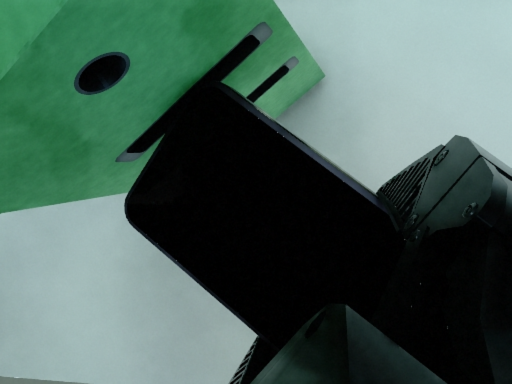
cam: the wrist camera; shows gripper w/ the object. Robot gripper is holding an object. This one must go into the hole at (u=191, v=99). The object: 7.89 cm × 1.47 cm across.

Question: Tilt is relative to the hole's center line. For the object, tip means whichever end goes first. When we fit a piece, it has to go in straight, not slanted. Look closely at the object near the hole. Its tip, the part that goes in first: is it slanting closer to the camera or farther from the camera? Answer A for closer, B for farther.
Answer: B

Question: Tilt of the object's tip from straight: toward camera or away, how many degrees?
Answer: Away, 5°

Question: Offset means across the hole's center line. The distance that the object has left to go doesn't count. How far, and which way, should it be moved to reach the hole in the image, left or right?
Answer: 22.8 mm right

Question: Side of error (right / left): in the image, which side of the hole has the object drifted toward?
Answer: Left

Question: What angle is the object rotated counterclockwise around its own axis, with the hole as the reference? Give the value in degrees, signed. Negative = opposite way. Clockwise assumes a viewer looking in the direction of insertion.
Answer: -1

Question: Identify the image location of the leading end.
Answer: (163, 144)

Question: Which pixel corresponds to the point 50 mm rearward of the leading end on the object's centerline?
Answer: (246, 211)

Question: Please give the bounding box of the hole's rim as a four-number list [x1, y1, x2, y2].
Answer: [123, 32, 261, 152]

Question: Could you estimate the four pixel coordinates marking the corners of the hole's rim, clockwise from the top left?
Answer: (123, 152), (250, 32), (261, 43), (142, 152)

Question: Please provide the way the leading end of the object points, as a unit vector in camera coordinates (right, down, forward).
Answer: [-0.77, -0.61, 0.17]

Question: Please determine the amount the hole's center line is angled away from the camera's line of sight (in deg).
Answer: 69°

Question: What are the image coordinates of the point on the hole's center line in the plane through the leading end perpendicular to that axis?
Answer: (203, 115)

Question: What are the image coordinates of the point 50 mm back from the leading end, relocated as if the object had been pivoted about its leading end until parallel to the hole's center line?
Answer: (226, 232)

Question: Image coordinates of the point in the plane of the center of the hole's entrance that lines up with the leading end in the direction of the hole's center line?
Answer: (151, 128)
